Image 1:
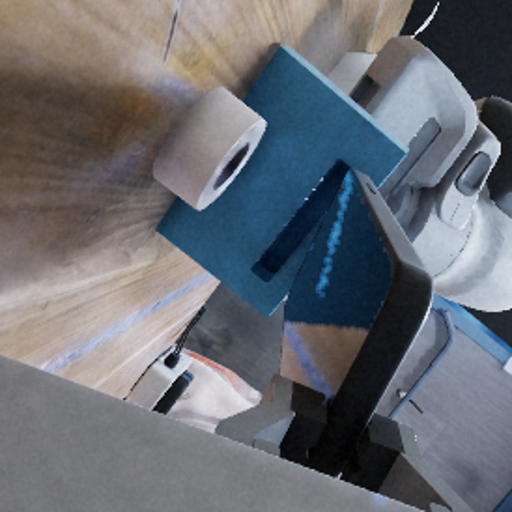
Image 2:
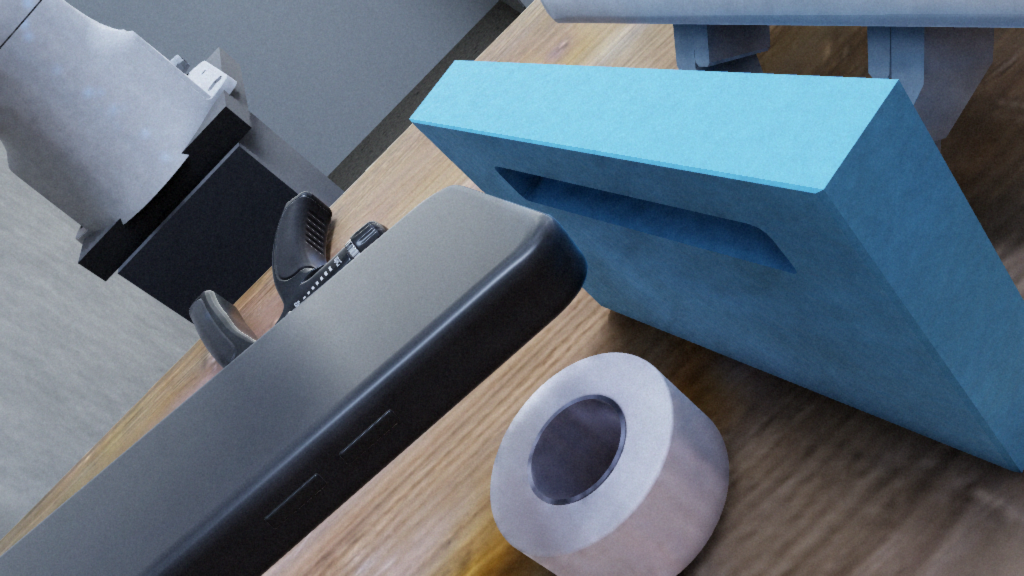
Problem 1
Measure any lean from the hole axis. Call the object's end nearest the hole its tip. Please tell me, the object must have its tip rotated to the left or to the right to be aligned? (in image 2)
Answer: To the left.
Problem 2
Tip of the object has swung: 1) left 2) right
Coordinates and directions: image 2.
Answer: 2
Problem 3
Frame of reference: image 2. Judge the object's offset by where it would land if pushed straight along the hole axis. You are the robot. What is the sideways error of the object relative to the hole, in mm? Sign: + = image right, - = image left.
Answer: -16 mm
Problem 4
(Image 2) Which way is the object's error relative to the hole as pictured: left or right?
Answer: Left
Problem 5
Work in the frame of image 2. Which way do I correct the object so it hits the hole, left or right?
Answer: right
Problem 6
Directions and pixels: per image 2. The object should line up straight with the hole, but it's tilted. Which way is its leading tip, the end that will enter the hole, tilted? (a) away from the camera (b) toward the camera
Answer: b
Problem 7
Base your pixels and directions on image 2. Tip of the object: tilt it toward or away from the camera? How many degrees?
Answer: Away, 3°
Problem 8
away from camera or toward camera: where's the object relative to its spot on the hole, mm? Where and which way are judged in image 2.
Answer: toward camera, 3 mm
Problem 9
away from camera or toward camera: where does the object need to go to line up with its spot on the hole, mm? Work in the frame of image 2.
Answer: away from camera, 3 mm
